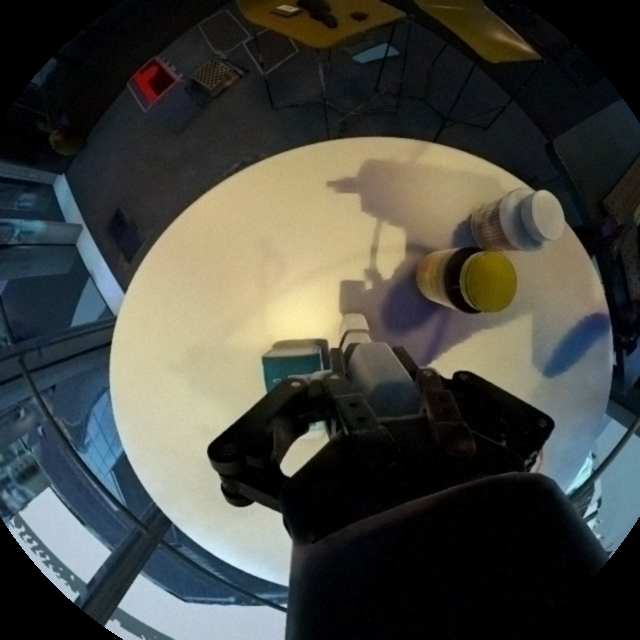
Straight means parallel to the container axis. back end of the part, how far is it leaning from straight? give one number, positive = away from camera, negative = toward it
+7°
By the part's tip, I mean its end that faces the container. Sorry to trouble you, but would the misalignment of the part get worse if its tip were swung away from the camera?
No
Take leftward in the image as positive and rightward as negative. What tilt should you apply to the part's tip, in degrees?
-6°
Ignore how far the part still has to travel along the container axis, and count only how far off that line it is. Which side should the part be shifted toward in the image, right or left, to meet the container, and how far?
Left, 6 mm
